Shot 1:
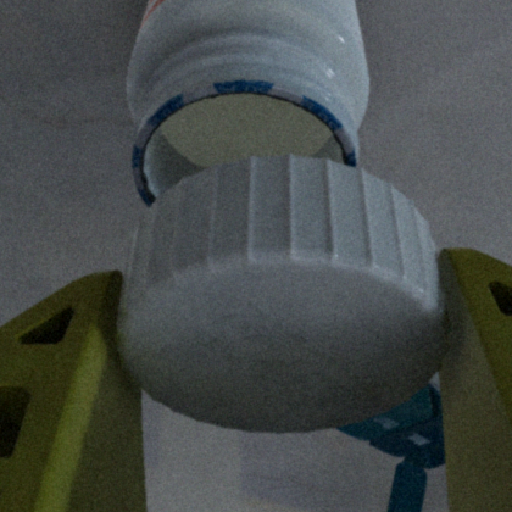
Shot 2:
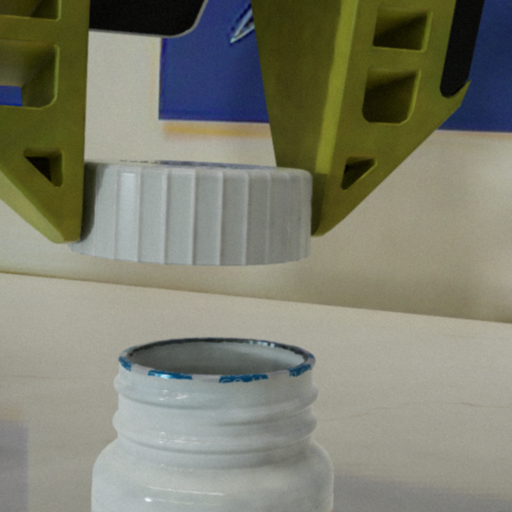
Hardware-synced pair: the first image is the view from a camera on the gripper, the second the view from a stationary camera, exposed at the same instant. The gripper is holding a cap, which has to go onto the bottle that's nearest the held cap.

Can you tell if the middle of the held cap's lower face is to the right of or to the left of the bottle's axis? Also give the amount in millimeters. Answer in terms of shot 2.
Left, 5.3 mm

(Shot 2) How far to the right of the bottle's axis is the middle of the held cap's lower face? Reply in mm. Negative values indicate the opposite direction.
-5.3

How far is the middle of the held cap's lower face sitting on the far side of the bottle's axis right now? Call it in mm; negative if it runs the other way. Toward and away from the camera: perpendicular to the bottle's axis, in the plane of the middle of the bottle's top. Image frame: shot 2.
-2.1

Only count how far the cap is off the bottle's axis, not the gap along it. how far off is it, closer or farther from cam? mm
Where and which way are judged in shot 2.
closer, 2.1 mm

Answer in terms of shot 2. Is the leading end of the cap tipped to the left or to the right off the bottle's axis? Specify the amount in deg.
Left, 0.7°

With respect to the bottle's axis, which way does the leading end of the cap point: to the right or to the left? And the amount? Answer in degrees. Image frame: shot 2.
Left, 0.7°
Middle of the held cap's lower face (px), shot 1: (281,269)
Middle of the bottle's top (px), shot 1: (243,176)
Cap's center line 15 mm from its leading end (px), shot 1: (283,363)
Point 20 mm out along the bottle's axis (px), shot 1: (240,278)
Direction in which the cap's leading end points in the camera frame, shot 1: [-0.07, -0.75, 0.66]
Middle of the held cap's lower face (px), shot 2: (191,250)
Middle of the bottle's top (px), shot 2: (218,354)
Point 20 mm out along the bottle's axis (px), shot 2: (221,245)
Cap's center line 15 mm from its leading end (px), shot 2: (194,166)
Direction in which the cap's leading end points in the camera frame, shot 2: [-0.05, 0.99, 0.10]
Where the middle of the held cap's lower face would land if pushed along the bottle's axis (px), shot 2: (188,356)
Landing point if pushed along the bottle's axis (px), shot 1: (279,173)

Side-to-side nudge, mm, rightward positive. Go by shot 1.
-5.7 mm

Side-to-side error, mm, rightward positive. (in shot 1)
5.7 mm
